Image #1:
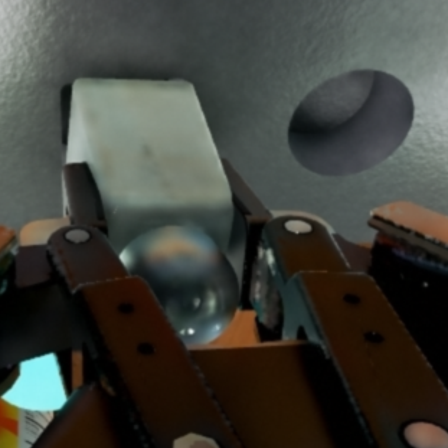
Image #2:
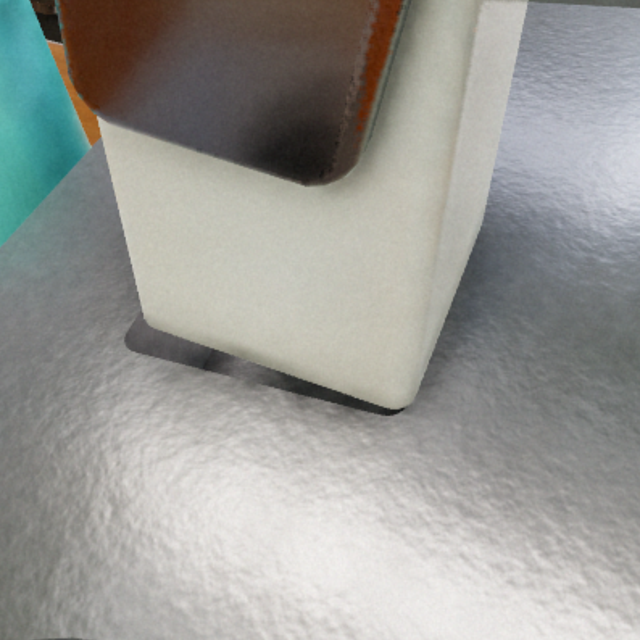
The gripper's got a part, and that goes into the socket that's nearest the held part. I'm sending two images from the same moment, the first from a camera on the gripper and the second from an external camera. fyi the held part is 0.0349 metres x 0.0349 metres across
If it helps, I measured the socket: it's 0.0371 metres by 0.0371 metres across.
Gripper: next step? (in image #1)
Twist the part 5.6° anticlockwise, as seen from its back end. Move the part 1.5 mm to the left and 3.0 mm away from the viewer. Then guide it straight in.

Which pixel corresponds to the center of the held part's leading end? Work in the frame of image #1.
[126, 130]

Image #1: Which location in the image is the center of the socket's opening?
[122, 135]

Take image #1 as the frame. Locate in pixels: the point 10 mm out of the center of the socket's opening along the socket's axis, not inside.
[126, 153]

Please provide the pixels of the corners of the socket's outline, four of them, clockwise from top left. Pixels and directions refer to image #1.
[60, 84], [187, 78], [179, 183], [63, 188]

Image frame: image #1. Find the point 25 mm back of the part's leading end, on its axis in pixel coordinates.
[140, 177]

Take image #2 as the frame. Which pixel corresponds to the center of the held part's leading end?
[318, 271]

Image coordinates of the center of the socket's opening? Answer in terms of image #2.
[297, 278]

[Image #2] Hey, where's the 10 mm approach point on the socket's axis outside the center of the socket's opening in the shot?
[295, 220]

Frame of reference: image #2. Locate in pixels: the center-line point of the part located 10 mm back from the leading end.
[319, 211]

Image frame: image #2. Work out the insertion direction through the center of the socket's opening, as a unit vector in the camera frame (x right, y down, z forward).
[0.08, 0.61, 0.79]

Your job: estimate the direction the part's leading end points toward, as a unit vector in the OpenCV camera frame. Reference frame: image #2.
[0.08, 0.59, 0.80]

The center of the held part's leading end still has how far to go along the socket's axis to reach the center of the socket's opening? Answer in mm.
2.7 mm

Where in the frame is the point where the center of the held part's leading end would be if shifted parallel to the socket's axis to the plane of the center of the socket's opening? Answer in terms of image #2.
[318, 286]

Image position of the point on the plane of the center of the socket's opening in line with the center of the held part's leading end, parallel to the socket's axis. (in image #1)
[125, 126]

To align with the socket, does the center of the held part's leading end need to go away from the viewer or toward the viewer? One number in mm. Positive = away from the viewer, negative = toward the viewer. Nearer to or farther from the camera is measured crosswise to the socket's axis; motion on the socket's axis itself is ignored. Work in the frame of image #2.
1.7

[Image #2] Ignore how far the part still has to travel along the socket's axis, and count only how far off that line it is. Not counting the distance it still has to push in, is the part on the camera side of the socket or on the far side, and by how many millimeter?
On the camera side, 1.7 mm.
